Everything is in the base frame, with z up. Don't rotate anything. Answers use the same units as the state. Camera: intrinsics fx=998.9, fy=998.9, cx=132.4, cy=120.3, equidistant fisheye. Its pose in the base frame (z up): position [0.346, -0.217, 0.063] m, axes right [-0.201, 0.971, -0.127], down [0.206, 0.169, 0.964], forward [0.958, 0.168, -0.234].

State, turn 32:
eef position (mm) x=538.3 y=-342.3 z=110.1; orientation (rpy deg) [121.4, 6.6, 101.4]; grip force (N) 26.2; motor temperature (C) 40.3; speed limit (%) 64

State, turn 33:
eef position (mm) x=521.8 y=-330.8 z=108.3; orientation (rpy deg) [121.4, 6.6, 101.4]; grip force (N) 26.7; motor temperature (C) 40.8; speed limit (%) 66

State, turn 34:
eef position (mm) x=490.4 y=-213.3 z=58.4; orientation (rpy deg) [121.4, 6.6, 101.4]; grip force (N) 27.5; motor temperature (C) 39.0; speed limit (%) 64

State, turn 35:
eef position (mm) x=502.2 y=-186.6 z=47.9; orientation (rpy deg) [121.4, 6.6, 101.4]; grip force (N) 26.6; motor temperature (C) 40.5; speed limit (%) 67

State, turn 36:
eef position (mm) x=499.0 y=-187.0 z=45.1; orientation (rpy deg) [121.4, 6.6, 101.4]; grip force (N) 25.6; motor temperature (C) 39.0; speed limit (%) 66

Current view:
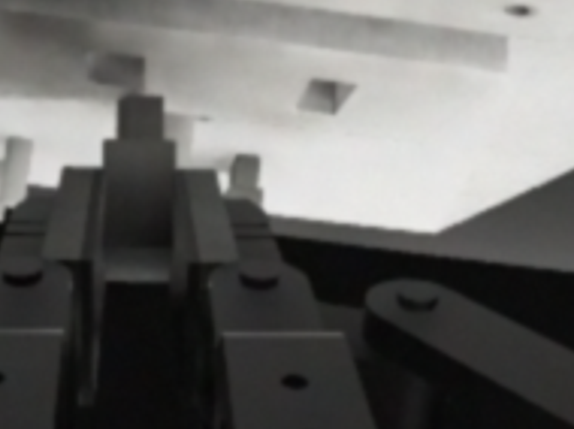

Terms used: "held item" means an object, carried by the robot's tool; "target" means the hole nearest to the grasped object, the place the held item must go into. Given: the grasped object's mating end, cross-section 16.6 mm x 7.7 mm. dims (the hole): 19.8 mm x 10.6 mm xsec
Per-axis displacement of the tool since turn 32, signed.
x=-39.3 y=155.3 z=-65.0
